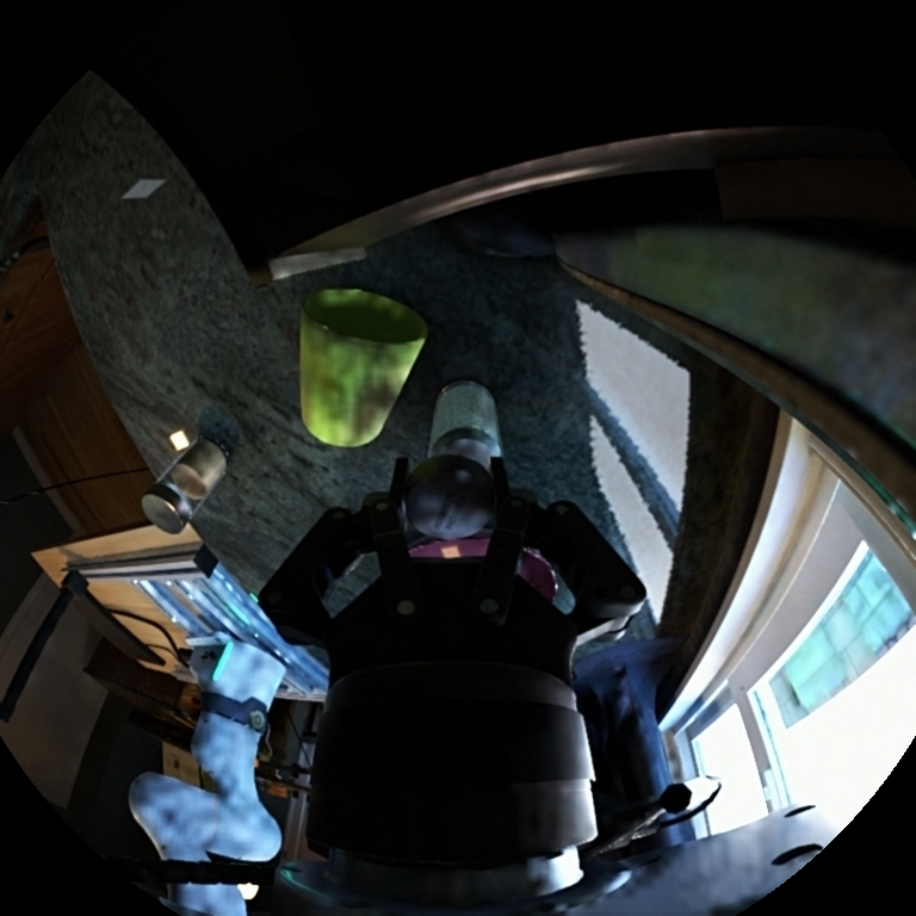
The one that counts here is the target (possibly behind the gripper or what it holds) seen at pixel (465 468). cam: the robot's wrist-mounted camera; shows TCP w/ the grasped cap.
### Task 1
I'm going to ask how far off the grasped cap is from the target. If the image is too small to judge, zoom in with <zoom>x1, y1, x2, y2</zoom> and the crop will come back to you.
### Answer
<zoom>320, 400, 510, 590</zoom>
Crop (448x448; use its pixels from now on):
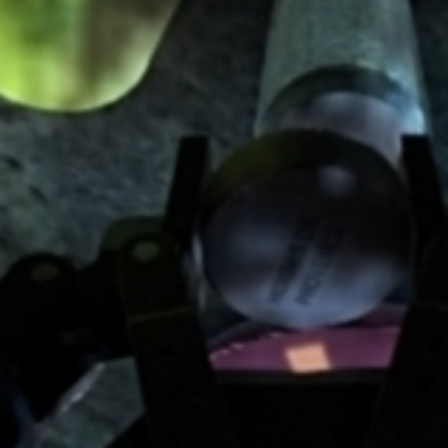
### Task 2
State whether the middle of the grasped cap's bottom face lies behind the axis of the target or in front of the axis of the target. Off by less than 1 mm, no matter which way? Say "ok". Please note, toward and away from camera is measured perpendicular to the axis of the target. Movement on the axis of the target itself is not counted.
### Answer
in front
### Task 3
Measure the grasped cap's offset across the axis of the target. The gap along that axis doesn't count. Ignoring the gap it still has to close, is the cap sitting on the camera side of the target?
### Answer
Yes
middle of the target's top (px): (343, 160)
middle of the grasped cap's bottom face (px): (304, 212)
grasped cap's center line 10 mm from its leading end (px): (305, 242)
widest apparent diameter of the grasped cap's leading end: 205 px
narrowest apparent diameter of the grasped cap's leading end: 162 px
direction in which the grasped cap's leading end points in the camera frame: [-0.04, -0.55, 0.83]
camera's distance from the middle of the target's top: 20.7 cm
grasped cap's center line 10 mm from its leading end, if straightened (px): (302, 242)
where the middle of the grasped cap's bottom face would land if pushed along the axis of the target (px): (307, 154)
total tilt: 3.2°
